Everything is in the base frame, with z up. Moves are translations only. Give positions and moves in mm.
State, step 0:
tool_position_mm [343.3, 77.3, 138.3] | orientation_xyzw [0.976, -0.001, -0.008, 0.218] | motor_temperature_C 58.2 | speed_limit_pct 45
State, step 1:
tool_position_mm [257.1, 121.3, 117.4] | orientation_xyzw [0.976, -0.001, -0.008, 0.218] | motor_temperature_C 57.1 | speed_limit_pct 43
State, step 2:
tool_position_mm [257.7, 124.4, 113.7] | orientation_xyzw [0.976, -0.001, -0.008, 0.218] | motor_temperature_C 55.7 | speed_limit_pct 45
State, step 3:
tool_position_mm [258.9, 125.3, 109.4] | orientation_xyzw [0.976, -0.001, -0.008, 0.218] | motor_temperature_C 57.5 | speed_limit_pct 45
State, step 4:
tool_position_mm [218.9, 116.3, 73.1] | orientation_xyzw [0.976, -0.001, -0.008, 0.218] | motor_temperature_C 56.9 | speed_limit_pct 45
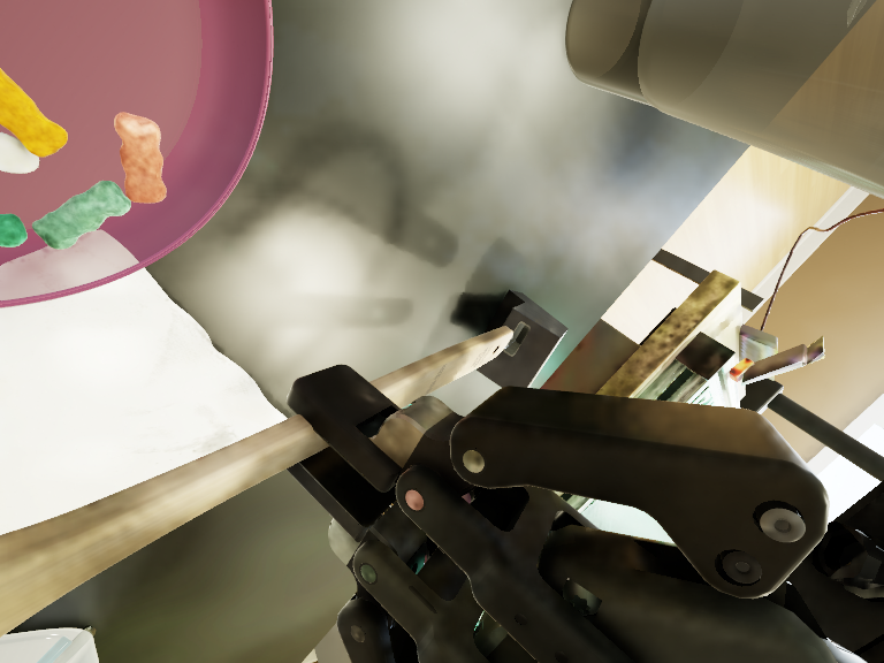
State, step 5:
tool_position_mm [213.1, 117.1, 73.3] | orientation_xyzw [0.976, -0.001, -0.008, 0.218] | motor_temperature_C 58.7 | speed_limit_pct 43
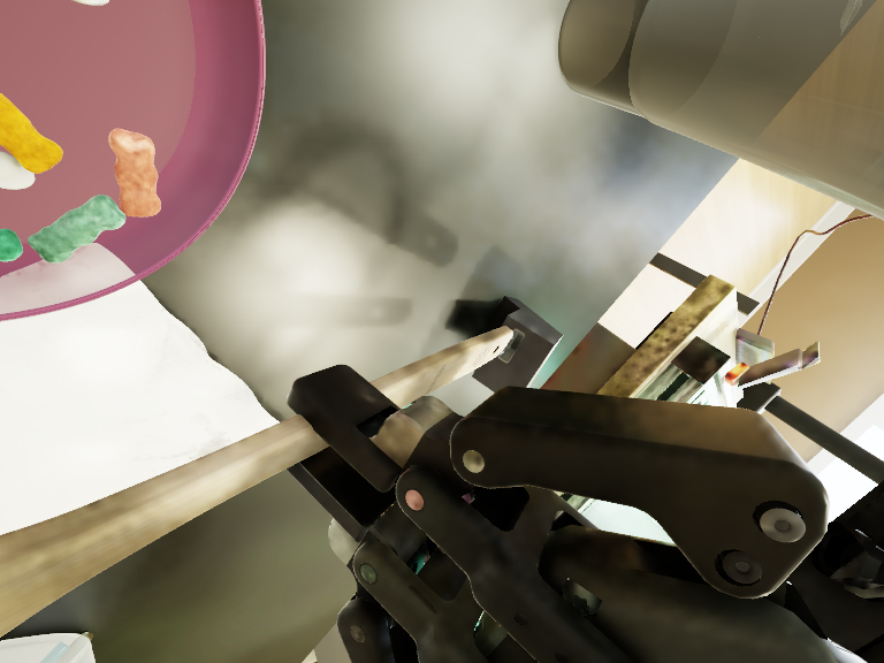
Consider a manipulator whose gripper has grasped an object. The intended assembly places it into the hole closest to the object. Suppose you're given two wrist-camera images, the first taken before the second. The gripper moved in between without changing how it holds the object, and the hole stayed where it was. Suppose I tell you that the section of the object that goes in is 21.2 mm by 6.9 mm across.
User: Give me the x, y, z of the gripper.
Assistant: [213.1, 117.1, 73.3]

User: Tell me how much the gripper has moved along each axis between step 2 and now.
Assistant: [-44.6, -7.3, -40.4]
